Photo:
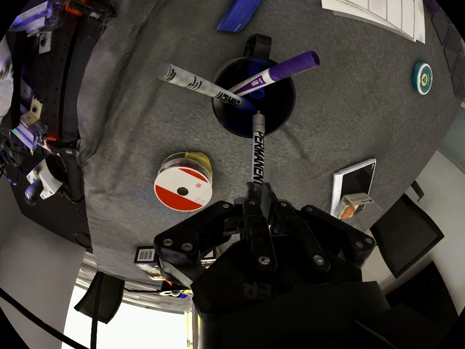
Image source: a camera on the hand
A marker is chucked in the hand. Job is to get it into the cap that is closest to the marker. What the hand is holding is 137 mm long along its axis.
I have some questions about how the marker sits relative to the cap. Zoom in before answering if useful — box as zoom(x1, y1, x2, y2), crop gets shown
zoom(210, 70, 310, 170)
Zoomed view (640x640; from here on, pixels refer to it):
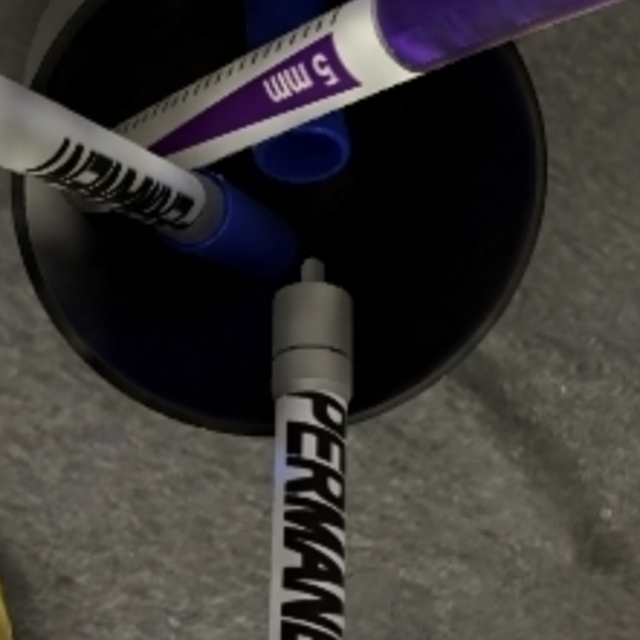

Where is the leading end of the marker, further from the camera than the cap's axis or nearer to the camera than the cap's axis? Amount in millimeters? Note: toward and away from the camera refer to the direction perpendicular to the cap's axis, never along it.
0 mm

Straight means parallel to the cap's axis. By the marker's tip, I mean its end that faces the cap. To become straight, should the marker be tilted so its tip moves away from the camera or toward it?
It should be tilted so its tip moves away from the camera.

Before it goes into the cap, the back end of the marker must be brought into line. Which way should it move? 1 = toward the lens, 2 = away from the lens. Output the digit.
1

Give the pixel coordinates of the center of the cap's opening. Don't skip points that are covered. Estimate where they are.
(302, 155)

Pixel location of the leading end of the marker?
(313, 259)

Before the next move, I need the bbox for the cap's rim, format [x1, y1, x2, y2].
[262, 131, 343, 179]

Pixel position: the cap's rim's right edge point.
(343, 152)

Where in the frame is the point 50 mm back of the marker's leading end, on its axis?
(308, 546)

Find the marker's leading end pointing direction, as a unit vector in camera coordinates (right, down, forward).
[0.06, -0.98, 0.17]

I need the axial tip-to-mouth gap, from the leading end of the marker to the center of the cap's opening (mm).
22 mm

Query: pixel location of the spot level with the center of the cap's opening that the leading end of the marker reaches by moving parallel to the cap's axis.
(302, 155)
